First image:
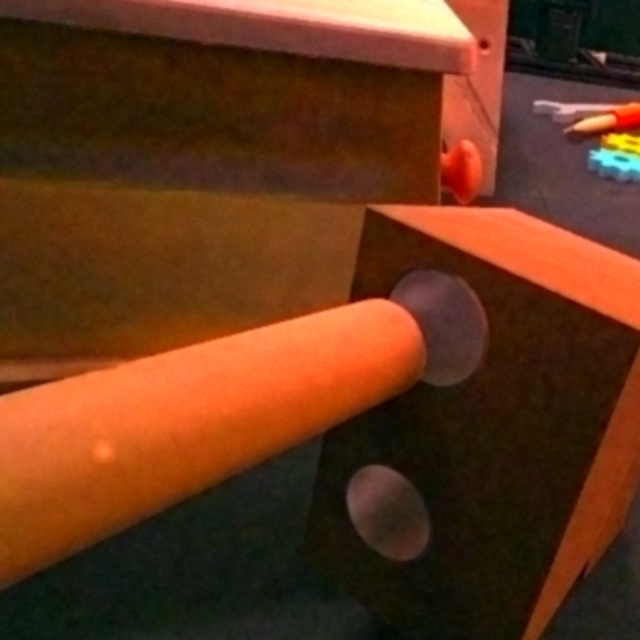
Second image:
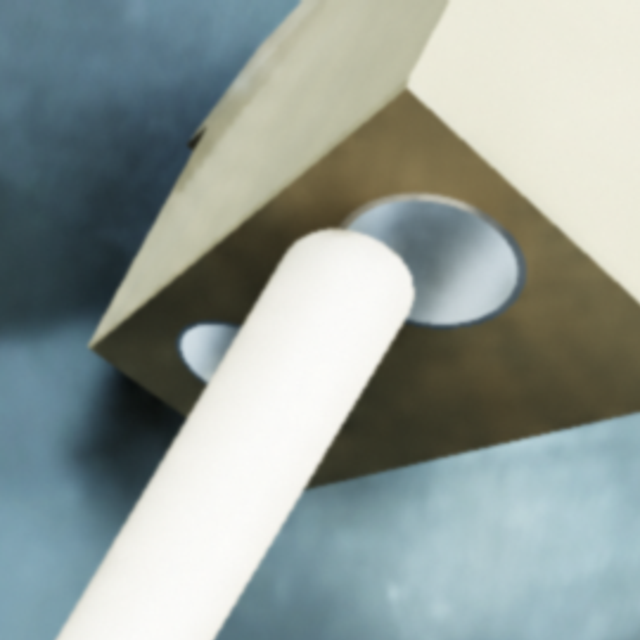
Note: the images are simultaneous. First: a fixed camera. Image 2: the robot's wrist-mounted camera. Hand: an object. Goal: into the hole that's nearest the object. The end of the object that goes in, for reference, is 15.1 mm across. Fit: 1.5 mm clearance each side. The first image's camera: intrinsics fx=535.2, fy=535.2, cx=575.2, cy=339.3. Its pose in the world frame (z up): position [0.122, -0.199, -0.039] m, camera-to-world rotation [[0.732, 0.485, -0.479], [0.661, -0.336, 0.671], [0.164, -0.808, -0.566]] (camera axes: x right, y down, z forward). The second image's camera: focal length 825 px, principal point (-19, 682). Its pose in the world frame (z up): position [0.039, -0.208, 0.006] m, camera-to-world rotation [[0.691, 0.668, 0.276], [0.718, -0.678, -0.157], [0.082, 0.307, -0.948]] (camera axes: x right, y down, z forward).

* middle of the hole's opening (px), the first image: (433, 329)
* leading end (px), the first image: (394, 342)
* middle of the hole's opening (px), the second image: (423, 266)
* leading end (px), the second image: (355, 266)
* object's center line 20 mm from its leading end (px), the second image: (263, 426)
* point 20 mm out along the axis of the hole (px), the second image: (338, 429)
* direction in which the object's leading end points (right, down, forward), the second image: [0.50, -0.87, -0.02]
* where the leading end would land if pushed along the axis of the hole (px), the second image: (361, 255)
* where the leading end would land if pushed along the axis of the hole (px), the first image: (401, 340)

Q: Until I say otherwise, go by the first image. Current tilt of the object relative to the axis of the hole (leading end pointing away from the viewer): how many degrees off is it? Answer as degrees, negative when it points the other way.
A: -3.0

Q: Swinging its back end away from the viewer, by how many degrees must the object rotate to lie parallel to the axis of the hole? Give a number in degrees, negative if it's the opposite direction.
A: -3.0

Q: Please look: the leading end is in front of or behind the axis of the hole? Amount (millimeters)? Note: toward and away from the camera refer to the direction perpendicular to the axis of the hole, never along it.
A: 6.6 mm behind

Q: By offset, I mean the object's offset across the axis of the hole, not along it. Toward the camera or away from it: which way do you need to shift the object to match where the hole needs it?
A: Toward

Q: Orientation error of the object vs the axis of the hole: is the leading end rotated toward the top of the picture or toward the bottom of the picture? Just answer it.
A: up
